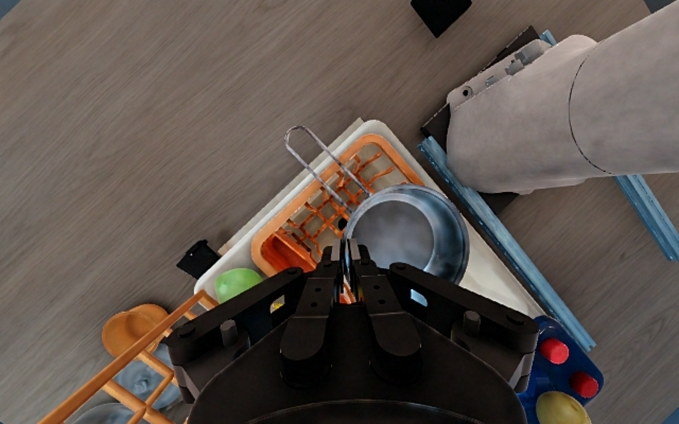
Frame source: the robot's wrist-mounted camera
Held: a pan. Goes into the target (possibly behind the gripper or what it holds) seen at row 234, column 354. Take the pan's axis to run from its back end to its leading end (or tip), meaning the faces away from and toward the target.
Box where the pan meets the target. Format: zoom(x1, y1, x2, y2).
zoom(230, 10, 630, 410)
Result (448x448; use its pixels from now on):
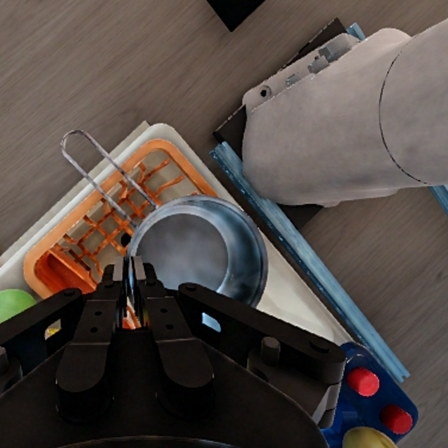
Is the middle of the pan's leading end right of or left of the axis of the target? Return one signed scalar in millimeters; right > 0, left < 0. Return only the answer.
33
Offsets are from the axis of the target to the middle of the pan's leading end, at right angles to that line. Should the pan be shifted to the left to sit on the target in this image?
Yes
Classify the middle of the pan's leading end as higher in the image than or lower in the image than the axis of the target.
lower
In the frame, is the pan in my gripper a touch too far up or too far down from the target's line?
down
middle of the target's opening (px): (138, 252)
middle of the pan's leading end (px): (182, 261)
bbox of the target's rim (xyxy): [26, 141, 243, 355]
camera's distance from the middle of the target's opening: 19.2 cm
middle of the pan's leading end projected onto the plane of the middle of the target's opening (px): (178, 258)
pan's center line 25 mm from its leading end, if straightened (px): (195, 270)
